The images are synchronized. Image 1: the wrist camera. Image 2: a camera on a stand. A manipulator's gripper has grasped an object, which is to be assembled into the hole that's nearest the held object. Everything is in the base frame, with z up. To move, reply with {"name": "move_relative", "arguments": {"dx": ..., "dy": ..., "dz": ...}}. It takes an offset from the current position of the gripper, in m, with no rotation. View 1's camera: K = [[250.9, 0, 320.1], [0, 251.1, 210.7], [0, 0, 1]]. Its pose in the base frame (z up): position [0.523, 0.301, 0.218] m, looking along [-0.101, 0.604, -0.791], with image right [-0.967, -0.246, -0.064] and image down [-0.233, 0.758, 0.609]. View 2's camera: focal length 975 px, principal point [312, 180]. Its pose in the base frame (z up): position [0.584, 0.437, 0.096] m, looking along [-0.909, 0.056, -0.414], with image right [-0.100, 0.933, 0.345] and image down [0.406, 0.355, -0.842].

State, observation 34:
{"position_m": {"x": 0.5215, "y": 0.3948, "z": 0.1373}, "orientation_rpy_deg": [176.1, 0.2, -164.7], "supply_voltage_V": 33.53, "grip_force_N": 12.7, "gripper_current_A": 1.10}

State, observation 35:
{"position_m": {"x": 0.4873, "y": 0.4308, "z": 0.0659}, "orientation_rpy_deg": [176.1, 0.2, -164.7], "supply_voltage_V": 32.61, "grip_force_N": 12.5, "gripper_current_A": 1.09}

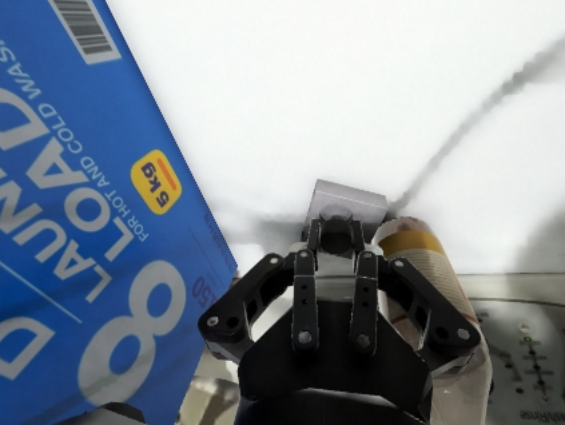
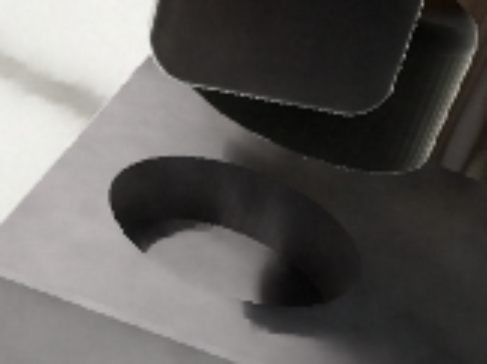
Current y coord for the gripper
0.4308
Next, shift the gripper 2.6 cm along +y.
{"name": "move_relative", "arguments": {"dx": 0.0000, "dy": 0.0260, "dz": 0.0000}}
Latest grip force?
12.5 N
